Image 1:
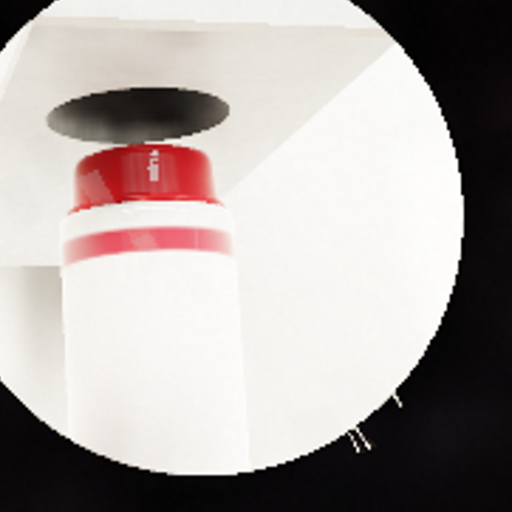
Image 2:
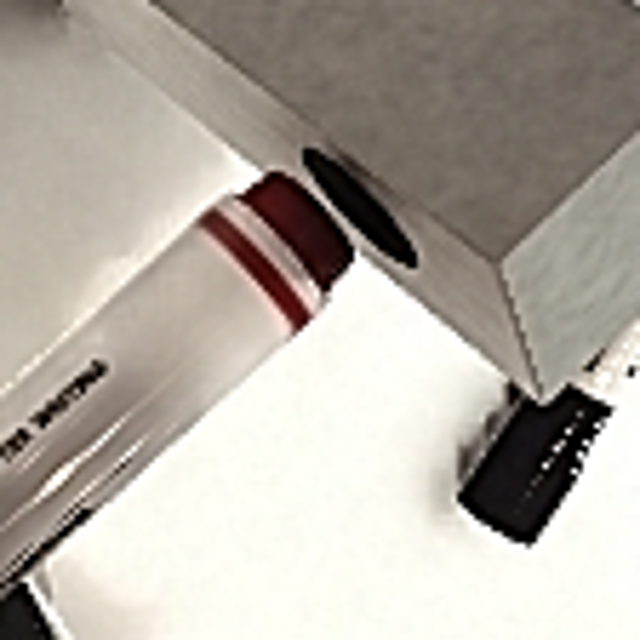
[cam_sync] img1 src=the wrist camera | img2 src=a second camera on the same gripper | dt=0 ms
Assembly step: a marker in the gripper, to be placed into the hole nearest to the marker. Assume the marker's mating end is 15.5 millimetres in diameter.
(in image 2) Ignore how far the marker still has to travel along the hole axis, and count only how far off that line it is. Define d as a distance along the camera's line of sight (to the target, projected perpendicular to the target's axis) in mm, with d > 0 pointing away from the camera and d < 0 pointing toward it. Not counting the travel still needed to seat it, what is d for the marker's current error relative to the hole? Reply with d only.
2.6
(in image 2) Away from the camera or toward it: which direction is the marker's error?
Away from the camera.
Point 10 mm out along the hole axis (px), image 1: (145, 227)
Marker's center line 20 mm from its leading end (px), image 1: (156, 381)
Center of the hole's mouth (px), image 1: (138, 117)
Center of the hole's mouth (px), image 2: (358, 208)
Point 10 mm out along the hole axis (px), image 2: (284, 277)
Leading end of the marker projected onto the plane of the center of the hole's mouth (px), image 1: (141, 128)
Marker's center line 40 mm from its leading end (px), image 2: (18, 483)
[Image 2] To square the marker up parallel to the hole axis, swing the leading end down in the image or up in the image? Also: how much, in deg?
Up, 1°
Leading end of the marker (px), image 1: (143, 158)
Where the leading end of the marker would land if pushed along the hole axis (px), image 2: (339, 195)
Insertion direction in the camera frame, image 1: [-0.08, -0.97, 0.22]
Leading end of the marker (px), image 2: (318, 214)
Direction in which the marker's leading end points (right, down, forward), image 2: [0.75, -0.66, 0.04]
